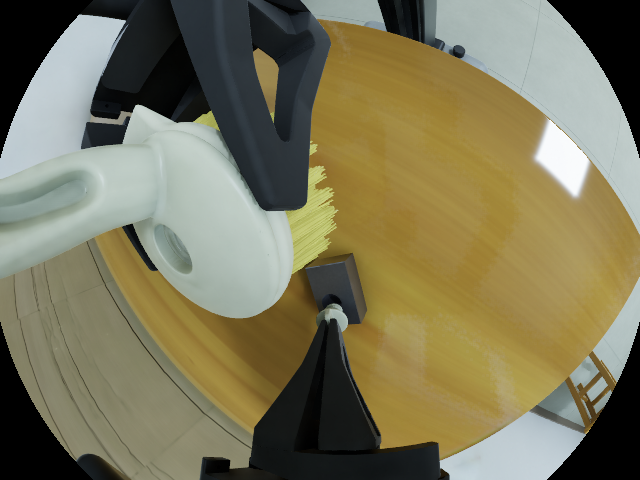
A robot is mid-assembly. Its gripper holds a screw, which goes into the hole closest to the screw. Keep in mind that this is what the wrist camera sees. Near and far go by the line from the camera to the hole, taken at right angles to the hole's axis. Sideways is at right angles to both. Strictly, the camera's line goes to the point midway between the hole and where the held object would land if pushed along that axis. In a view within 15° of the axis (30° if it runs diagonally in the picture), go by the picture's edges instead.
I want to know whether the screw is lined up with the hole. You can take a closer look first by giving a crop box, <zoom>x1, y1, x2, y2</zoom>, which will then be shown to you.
<zoom>280, 280, 380, 380</zoom>
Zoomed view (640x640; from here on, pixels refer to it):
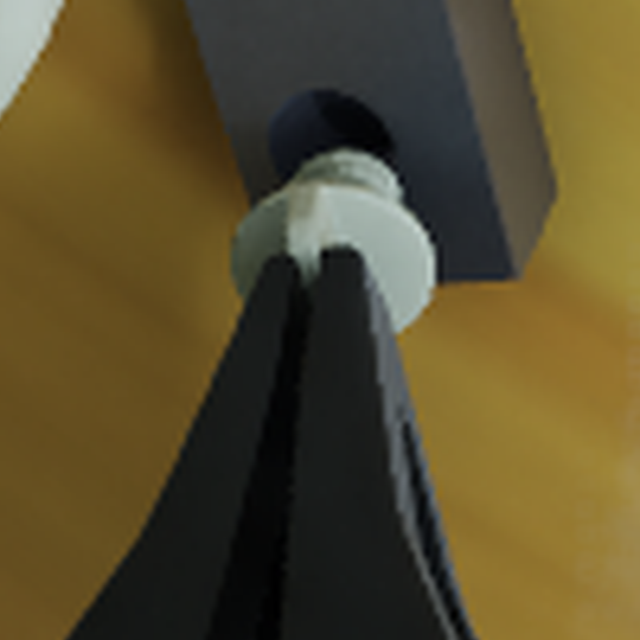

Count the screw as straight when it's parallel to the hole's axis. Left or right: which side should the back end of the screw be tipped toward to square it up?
Left

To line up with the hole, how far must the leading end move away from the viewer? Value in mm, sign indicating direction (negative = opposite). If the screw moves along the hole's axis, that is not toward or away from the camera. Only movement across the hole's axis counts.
-2

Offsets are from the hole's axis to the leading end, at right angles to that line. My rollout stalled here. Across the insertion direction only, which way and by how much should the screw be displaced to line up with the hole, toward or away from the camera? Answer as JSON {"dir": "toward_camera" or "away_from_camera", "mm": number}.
{"dir": "toward_camera", "mm": 2}

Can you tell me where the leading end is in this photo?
(347, 188)

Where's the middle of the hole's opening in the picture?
(331, 151)

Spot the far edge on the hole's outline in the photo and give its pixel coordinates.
(299, 195)

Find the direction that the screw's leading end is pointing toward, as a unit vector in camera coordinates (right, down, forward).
[0.14, -0.26, 0.96]

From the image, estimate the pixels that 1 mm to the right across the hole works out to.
9.2

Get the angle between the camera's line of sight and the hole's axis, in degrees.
35 degrees

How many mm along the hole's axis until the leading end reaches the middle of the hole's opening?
2 mm

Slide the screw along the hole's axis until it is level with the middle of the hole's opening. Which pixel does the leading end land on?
(352, 181)
